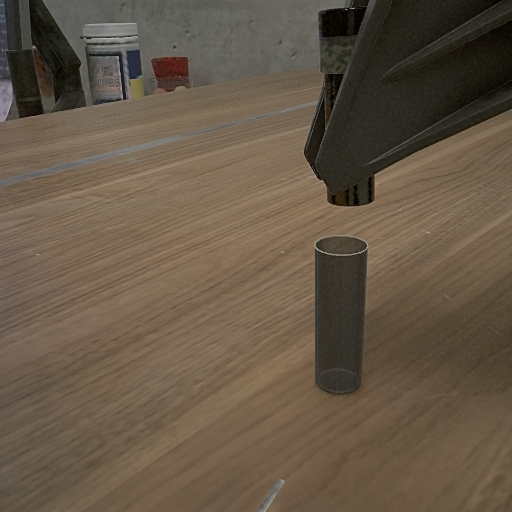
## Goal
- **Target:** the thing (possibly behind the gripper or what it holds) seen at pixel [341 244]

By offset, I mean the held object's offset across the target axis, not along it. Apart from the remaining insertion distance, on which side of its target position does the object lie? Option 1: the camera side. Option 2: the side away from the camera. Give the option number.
1
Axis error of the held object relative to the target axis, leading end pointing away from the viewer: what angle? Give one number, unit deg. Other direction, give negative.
-3
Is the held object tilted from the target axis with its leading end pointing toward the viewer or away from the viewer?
Toward
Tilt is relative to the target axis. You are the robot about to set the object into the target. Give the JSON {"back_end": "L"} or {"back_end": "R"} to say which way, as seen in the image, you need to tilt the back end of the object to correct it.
{"back_end": "R"}
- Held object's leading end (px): (350, 200)
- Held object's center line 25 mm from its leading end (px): (349, 125)
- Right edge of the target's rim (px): (367, 245)
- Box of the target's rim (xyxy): [315, 235, 366, 254]
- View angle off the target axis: 68 degrees
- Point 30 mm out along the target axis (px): (342, 161)
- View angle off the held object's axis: 75 degrees
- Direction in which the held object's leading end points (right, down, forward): [0.06, 0.94, 0.34]
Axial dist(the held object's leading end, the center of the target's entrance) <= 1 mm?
No
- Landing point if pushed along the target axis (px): (349, 248)
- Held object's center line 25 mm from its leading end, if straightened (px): (352, 126)
